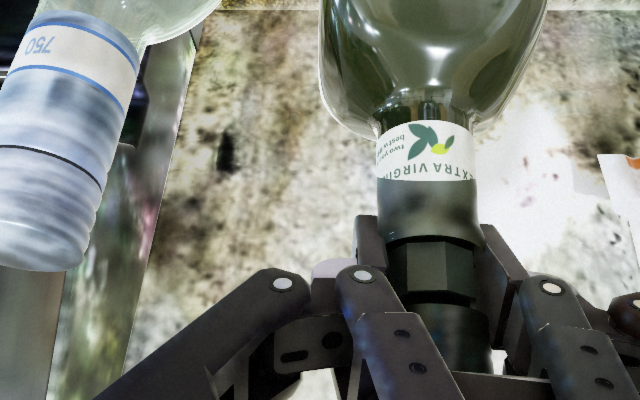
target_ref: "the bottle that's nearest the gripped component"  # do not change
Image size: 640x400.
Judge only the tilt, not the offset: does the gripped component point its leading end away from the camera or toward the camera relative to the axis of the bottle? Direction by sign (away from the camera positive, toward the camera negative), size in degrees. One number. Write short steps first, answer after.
Leading end at (429, 321)
10 mm back along its center line: (431, 358)
If it were straight, that would be at (431, 358)
The difference has a component of 0.0 px away from the camera
At about 0.88 px/mm, that's 0.0 / 0.88 = 0.0 mm
Its rear end leans asin(0.0 / 10) = 0° that way
Answer: 0
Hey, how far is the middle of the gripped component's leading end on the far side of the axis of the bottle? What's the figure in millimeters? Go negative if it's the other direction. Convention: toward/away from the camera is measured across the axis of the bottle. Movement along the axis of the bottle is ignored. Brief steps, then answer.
Leading end at (429, 321), bottle at (430, 305)
Gap along the axis ≈ 3.4 mm
Pushed straight on, it lands at (429, 308)
Its miss has a component of 3.6 px away from the camera
Scale that way ≈ 1.14 px/mm
Offset = 3.6 / 1.14 = 3.2 mm
Answer: 3.2
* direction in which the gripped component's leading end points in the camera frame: [0.06, -0.88, 0.48]
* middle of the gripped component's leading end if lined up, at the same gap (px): (430, 317)
